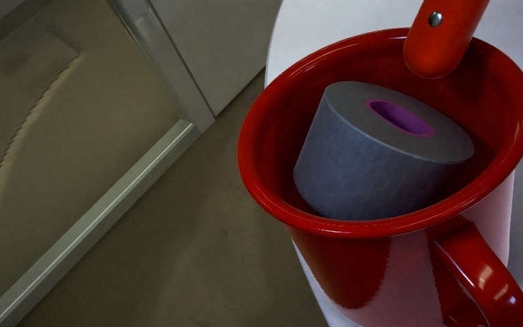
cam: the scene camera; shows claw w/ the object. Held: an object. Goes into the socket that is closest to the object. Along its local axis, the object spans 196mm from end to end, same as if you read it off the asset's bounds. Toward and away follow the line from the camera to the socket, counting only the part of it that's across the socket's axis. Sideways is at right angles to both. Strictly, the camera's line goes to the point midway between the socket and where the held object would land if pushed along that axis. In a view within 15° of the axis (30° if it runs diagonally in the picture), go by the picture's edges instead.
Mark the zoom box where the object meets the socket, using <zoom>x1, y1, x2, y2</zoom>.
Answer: <zoom>290, 0, 500, 210</zoom>
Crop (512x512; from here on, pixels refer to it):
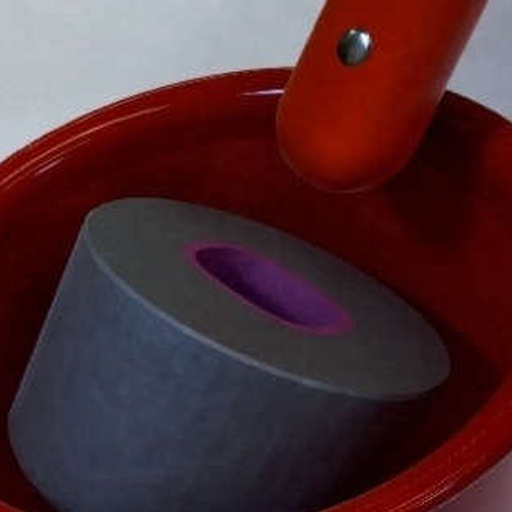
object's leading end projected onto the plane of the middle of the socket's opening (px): (269, 281)
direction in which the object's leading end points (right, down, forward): [-0.28, 0.83, 0.49]
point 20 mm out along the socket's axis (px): (333, 150)
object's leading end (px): (316, 185)
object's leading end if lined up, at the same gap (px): (314, 188)
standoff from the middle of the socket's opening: 14.6 mm
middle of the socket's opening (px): (267, 285)
